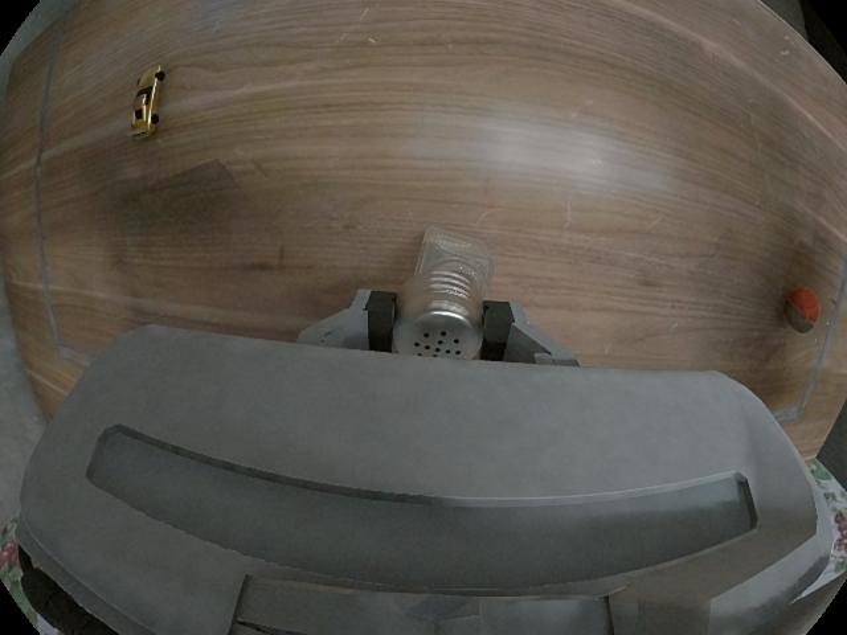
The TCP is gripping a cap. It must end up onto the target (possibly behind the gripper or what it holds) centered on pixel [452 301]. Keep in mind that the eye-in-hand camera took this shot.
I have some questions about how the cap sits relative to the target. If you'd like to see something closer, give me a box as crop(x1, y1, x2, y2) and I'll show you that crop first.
crop(300, 210, 500, 410)
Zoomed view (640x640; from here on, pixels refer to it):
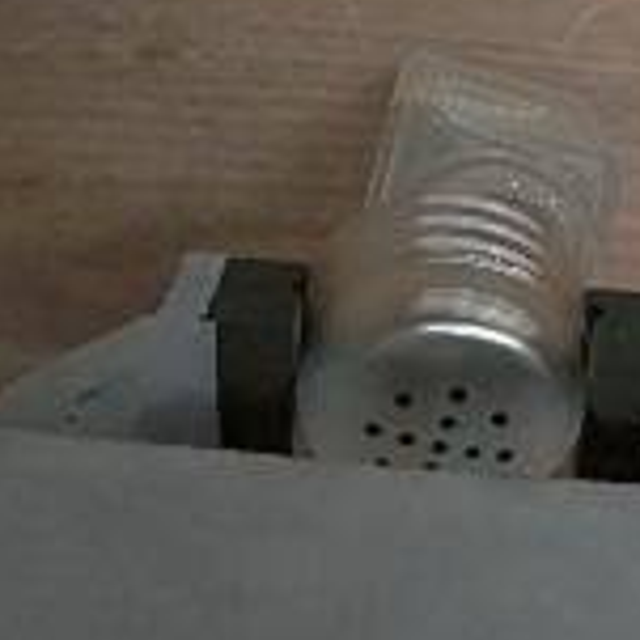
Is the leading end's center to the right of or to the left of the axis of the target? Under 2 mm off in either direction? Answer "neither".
Left
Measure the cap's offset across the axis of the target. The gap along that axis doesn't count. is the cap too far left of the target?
yes
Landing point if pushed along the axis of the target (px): [445, 286]
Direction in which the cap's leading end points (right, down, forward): [0.06, -0.66, 0.75]
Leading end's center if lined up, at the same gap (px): [490, 313]
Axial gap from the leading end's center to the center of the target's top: 9.3 mm
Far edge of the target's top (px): [489, 402]
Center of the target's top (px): [488, 290]
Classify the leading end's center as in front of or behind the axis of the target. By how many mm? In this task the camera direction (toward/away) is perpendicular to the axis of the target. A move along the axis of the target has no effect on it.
In front, 0.7 mm
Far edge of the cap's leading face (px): [449, 407]
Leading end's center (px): [444, 308]
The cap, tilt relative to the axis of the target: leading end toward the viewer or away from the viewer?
Toward
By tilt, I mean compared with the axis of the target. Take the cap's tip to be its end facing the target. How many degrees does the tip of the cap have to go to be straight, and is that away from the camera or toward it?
22°, away from the camera
